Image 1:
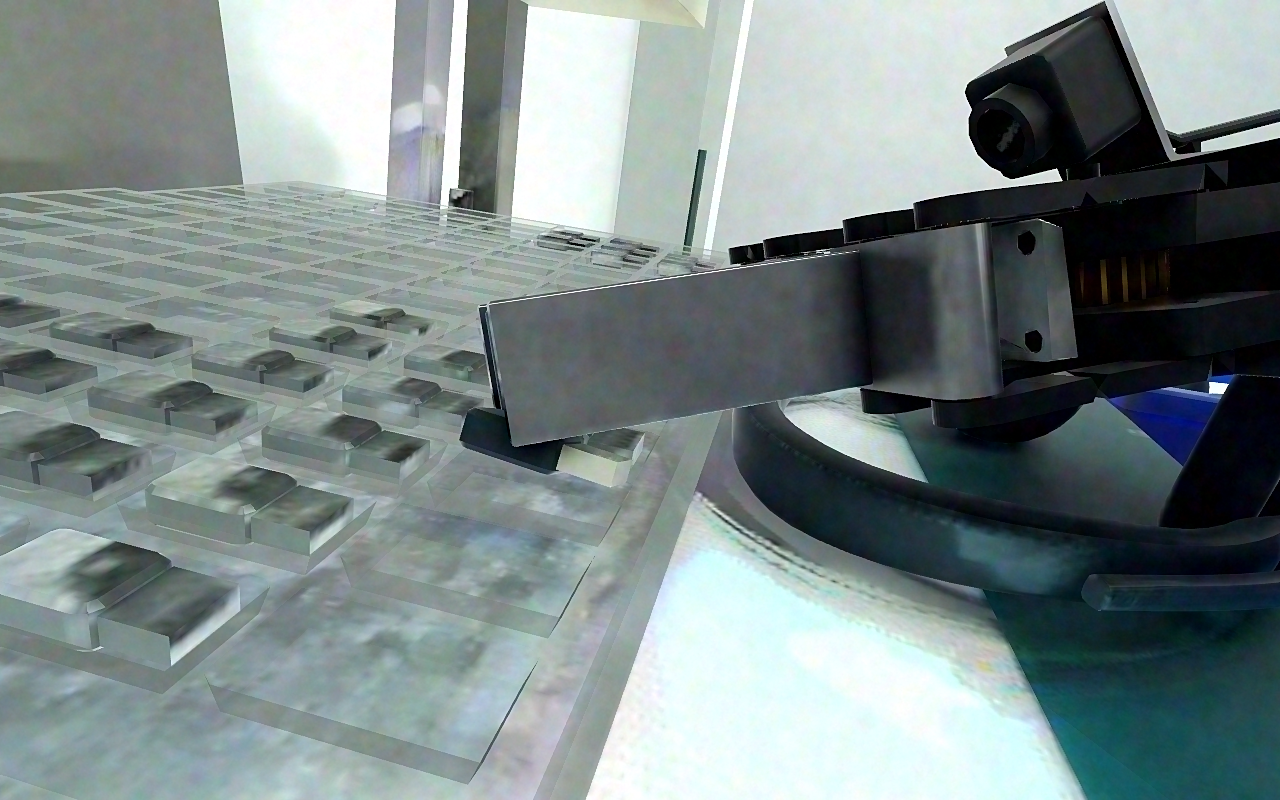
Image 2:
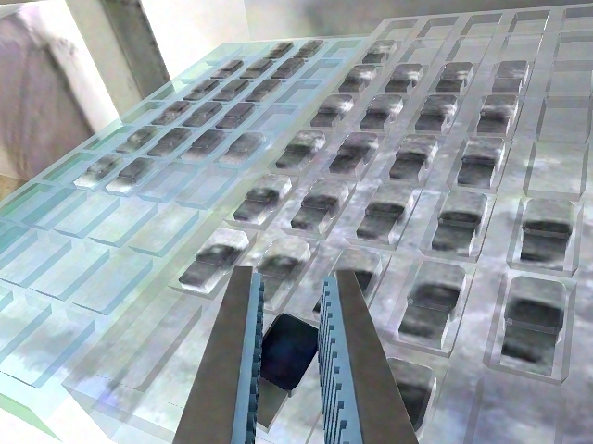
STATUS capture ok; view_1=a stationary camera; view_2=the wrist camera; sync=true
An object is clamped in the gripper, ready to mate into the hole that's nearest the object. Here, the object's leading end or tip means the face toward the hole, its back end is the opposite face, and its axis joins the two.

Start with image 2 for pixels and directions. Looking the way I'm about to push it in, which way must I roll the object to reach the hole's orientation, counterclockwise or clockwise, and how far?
Counterclockwise, 4°.
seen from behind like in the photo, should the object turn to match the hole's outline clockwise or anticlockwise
anticlockwise
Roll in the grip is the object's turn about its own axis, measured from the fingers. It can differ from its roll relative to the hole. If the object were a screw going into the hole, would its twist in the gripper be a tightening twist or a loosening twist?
It would be a tightening twist of 29 degrees.
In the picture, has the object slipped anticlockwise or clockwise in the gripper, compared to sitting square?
clockwise
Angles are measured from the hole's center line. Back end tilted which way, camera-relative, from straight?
Toward the camera.
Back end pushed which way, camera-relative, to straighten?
Away from the camera.
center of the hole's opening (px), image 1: [533, 483]
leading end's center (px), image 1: [541, 467]
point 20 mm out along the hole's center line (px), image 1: [544, 382]
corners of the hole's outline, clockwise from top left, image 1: [423, 484], [469, 445], [634, 482], [609, 528]
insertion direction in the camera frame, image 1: [-0.14, 0.93, 0.33]
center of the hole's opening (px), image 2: [295, 382]
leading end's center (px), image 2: [276, 374]
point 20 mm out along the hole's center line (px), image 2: [278, 336]
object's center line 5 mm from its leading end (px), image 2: [276, 367]
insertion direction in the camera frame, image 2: [0.21, 0.77, 0.60]
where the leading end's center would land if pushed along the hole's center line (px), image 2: [281, 385]
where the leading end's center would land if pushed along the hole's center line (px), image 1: [538, 493]
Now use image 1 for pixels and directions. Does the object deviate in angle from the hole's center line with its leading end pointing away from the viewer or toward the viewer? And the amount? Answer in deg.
17° toward
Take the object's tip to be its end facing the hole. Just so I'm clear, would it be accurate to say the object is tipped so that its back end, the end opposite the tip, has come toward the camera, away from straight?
No
